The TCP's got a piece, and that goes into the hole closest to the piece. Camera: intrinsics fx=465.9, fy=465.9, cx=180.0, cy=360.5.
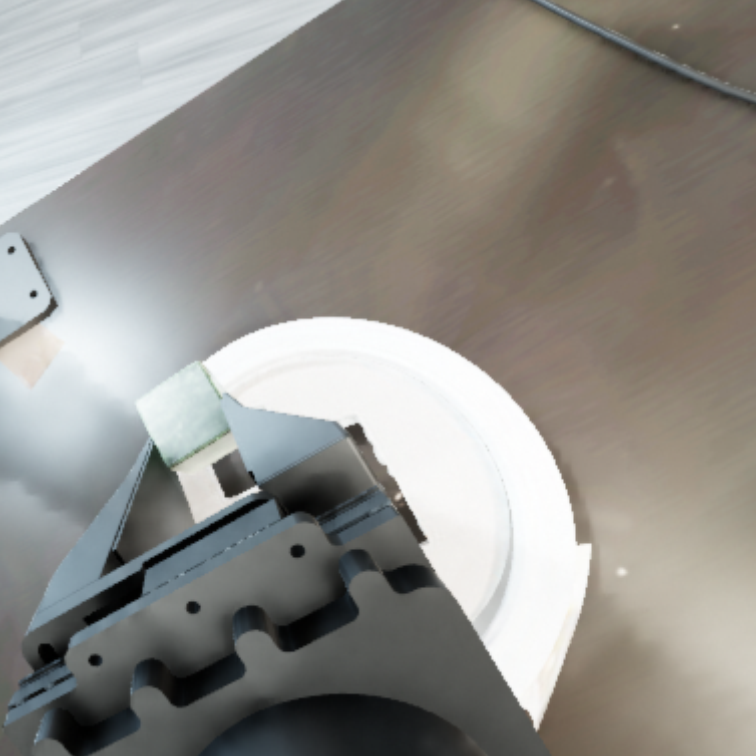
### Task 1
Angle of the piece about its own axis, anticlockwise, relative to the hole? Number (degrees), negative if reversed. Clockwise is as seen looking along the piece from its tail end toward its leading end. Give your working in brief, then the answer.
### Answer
Across its leading end, its midline runs from (176, 445) to (236, 407)
Matched to the hole, that would run from (174, 442) to (237, 410)
So it's rolled about 6° anticlockwise
So: 6
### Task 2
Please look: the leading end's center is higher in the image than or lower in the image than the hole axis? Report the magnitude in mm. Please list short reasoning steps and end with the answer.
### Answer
Leading end at (205, 426), hole at (244, 451)
Gap along the axis ≈ 41.1 mm
Pushed straight in, it lands at (223, 438)
Its miss has a component of 13.1 px toward the top of the picture
Scale that way ≈ 2.06 px/mm
Offset = 13.1 / 2.06 = 6.4 mm
So: higher, 6.4 mm
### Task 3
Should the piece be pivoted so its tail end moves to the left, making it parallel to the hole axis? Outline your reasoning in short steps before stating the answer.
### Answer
Leading end at (205, 426)
20 mm back along its center line: (191, 417)
If it were straight, that would be at (194, 418)
The difference has a component of 3.2 px to the left
At about 2.6 px/mm, that's 3.2 / 2.6 = 1.2 mm
Its tail end leans asin(1.2 / 20) = 3° that way, so its leading end points to the right
So: no
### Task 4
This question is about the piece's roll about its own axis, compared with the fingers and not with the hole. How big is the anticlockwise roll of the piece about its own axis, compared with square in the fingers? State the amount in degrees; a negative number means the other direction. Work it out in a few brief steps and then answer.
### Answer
Across its leading end, its midline runs from (176, 445) to (236, 407)
Square in the fingers, that would run from (175, 444) to (236, 408)
So it's rolled about 2° anticlockwise
So: 2
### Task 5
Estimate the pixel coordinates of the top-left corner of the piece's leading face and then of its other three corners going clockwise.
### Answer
(160, 416), (218, 378), (255, 437), (192, 476)
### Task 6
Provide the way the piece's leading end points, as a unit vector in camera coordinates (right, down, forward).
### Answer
[0.32, 0.29, 0.90]
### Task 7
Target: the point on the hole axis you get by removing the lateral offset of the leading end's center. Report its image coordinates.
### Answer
(231, 441)
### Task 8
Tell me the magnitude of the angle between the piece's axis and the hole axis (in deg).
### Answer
4 degrees
